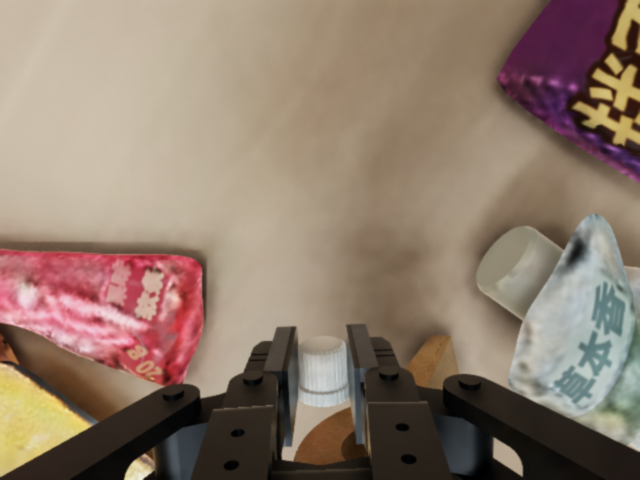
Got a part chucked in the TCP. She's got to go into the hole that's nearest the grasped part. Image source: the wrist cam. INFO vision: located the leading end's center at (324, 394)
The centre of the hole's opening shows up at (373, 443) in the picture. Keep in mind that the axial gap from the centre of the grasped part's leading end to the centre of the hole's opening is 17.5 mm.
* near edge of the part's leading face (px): (326, 408)
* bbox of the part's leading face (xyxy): [297, 382, 351, 408]
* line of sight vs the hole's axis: 57°
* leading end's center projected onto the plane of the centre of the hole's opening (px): (336, 441)
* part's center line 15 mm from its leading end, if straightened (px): (313, 353)
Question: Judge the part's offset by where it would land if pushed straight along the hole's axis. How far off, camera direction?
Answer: 6.6 mm too far from the camera.
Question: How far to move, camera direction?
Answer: 6.6 mm toward the camera.
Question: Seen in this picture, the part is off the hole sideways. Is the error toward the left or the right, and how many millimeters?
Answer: Toward the left, 11.7 mm
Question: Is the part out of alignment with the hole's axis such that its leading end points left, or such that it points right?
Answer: left
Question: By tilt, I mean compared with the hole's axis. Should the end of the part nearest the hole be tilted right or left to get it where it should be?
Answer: right
